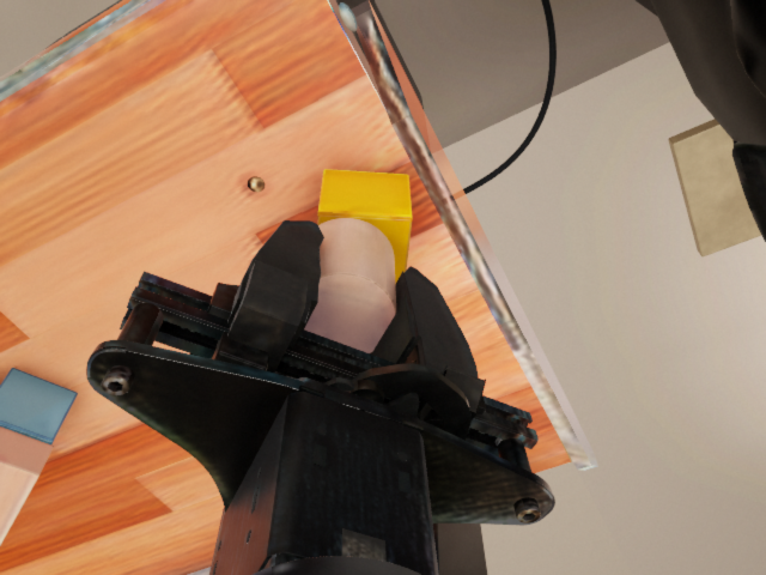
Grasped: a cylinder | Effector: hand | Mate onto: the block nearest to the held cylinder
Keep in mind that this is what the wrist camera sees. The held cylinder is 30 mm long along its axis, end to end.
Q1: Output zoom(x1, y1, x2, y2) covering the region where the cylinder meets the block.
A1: zoom(260, 170, 470, 380)
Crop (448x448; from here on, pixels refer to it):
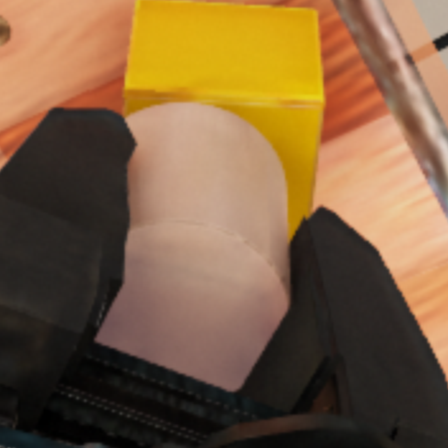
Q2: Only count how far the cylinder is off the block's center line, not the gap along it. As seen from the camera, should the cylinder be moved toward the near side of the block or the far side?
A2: far
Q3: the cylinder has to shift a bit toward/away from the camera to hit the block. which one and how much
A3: away, 3 mm
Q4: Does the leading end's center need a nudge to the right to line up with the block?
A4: Yes
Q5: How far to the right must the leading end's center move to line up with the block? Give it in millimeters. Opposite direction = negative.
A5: 5
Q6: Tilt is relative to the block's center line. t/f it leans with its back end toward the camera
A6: true
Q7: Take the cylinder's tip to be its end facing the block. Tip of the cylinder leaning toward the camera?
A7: No
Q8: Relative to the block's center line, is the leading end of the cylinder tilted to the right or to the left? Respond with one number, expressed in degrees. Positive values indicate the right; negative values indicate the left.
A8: -0.2
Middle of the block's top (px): (219, 176)
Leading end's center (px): (185, 189)
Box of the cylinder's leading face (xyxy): [84, 100, 285, 271]
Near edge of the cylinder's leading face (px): (189, 100)
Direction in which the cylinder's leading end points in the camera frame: [-0.01, -0.57, 0.82]
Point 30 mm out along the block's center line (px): (214, 301)
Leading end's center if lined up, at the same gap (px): (218, 206)
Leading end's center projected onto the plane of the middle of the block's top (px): (187, 160)
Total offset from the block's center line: 5 mm
